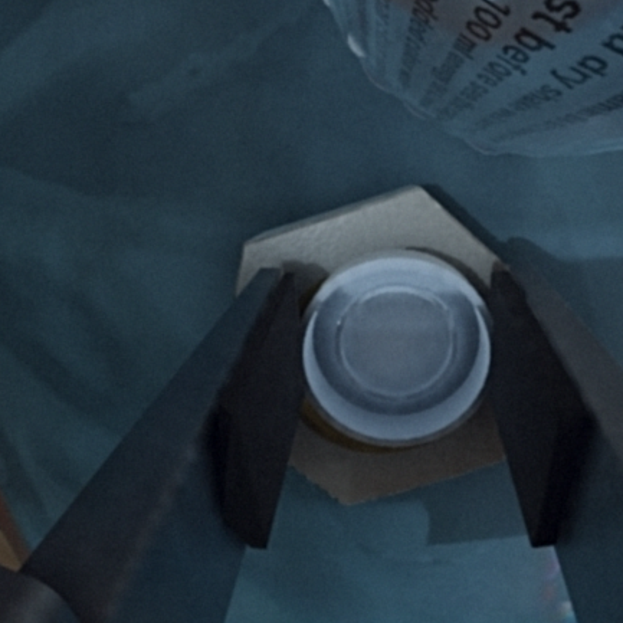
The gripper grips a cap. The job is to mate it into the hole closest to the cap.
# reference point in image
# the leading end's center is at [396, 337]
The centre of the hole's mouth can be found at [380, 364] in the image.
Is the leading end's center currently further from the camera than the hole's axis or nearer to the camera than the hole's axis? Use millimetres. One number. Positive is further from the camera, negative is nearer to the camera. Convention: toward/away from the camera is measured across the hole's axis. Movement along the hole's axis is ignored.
-5.5
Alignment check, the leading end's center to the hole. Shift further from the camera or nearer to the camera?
Further
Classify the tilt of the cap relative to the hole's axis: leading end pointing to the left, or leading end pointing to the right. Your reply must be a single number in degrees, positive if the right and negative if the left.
1.5
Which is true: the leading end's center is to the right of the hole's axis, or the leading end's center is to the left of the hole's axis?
Right
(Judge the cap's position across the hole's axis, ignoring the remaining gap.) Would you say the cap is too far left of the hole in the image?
No
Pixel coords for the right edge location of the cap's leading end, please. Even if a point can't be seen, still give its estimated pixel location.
[486, 330]
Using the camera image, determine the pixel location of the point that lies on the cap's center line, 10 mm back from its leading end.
[396, 354]
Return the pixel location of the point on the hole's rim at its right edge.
[475, 356]
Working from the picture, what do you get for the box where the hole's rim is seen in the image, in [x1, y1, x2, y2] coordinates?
[284, 271, 474, 446]
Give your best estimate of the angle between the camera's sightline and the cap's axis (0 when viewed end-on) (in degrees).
16.9 degrees
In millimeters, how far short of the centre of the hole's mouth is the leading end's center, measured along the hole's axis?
0.6 mm
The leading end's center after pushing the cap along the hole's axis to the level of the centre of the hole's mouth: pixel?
[396, 336]
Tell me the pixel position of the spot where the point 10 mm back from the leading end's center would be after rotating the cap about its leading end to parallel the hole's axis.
[398, 354]
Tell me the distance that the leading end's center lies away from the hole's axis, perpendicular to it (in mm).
6.5 mm
